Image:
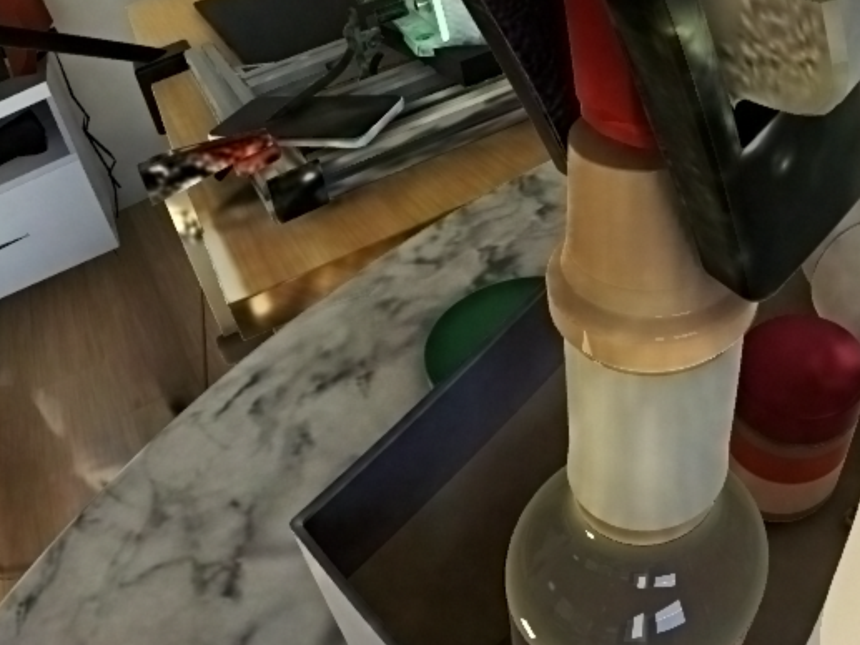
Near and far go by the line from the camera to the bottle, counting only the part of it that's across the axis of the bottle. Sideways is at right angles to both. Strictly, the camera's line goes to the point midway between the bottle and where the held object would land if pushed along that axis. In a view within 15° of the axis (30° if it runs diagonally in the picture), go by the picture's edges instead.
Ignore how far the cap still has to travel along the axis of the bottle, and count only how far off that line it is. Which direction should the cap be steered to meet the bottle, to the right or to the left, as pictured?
It should be steered to the left.

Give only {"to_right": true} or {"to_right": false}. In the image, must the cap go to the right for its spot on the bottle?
{"to_right": false}

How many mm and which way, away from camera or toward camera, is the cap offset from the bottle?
2.8 mm away from the camera.

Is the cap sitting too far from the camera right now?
Yes
